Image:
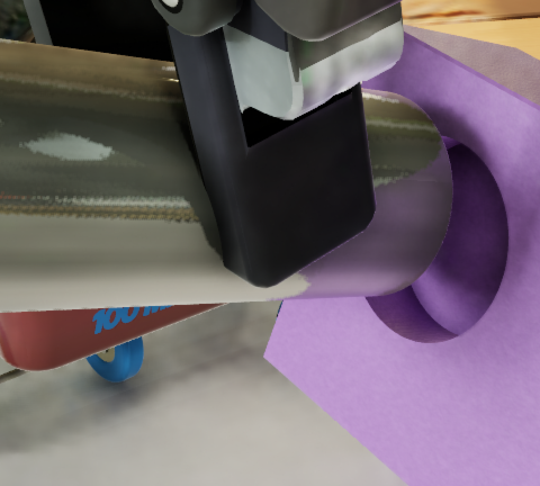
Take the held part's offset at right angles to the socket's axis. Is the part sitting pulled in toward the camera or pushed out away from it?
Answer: Pushed out away from the camera, 2.2 mm.
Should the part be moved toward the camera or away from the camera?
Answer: toward the camera
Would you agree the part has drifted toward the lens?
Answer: No
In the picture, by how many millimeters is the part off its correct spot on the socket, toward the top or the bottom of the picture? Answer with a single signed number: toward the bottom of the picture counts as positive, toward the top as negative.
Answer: -7.0 mm
